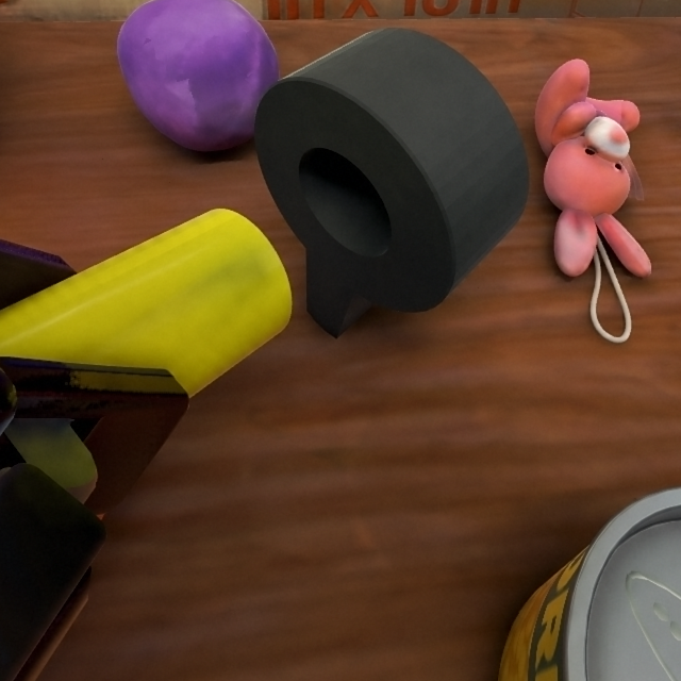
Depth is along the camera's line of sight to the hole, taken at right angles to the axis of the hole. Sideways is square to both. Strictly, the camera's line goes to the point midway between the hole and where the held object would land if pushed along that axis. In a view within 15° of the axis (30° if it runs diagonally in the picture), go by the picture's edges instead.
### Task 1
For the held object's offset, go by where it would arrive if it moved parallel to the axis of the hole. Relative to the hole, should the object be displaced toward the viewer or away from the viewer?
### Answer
Away from the viewer
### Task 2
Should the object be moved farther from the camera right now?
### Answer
Yes
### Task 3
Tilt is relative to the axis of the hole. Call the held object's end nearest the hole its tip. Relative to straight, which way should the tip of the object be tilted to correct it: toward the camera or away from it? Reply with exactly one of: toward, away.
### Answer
toward
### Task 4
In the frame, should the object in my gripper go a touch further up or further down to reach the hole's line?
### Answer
down
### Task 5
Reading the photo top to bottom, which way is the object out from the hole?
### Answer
Toward the top
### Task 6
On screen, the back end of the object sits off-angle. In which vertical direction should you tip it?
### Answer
Down
